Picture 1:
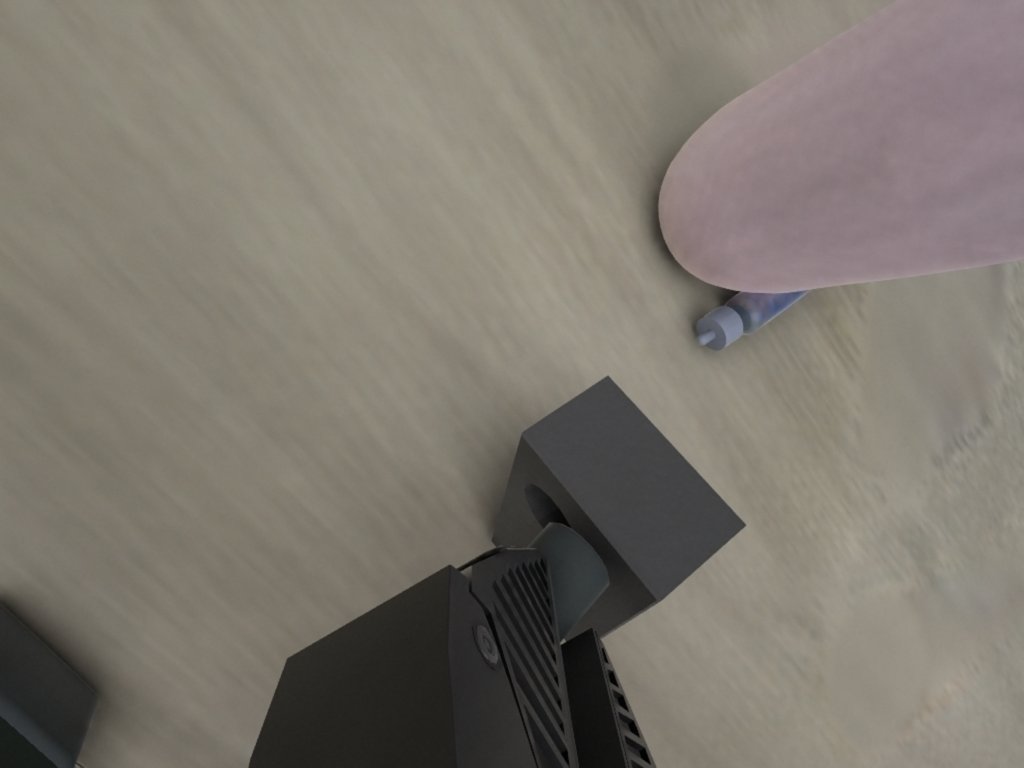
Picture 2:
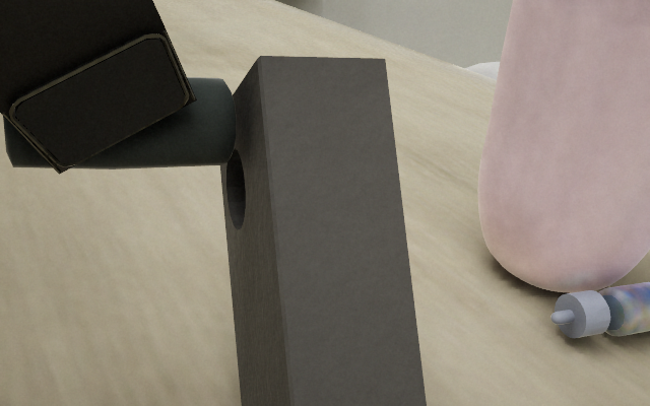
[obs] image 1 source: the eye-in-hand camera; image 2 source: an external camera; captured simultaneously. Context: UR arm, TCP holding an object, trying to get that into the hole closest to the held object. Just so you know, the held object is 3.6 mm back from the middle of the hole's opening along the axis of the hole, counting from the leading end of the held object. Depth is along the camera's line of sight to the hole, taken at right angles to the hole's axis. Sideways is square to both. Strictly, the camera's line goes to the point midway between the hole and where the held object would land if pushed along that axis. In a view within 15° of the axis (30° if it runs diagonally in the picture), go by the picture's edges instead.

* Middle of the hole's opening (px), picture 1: [549, 517]
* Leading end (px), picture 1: [580, 551]
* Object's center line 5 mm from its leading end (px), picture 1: [564, 567]
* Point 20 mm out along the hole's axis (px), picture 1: [483, 566]
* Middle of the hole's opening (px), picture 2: [235, 188]
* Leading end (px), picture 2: [224, 121]
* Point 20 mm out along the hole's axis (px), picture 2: [145, 193]
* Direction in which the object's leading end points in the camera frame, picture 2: [0.89, -0.08, 0.46]
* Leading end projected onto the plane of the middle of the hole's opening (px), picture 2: [241, 121]
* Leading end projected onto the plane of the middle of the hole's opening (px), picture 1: [592, 542]
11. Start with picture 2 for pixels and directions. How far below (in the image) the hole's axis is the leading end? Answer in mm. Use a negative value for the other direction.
-14.9
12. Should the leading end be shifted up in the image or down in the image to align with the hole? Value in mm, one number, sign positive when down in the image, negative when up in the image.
14.9
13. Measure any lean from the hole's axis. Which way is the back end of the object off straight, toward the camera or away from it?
Toward the camera, by 7°.
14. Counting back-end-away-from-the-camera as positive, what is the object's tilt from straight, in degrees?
-7 degrees
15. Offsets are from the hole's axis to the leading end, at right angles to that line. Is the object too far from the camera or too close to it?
Too close to the camera, by 9.2 mm.
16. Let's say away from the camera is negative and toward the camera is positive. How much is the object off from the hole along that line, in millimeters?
+9.2 mm
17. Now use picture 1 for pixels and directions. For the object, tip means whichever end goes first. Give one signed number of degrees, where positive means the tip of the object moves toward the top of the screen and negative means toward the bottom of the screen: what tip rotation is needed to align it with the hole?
-6
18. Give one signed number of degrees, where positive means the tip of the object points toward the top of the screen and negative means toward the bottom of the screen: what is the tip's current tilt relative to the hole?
6
